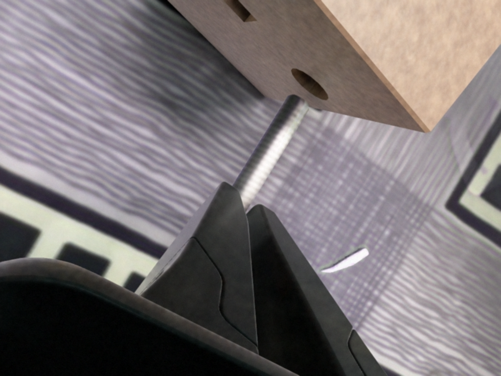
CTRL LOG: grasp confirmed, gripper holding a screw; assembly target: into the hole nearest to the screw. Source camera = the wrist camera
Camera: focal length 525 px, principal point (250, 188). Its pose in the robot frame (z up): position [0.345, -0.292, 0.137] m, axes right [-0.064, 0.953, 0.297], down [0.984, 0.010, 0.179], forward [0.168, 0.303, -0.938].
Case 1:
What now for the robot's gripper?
Swing the screw's rear end 7° left, pivoting on its leading end. Shift the screw 5 mm closer to the camera. Then slide it straight in.
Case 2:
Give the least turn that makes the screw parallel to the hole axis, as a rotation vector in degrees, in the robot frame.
[1, 1, -7]
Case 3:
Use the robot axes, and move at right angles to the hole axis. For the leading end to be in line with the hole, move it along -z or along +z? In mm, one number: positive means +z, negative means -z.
5
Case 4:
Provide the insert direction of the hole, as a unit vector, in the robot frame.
[-0.79, 0.61, 0.00]
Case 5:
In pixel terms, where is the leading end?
(300, 99)
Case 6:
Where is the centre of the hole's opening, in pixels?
(309, 84)
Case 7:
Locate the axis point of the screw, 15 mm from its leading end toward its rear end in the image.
(263, 158)
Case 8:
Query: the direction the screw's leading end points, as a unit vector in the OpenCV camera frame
[0.53, -0.85, 0.03]
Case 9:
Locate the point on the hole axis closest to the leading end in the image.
(302, 93)
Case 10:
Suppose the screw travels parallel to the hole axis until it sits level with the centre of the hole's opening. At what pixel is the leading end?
(307, 91)
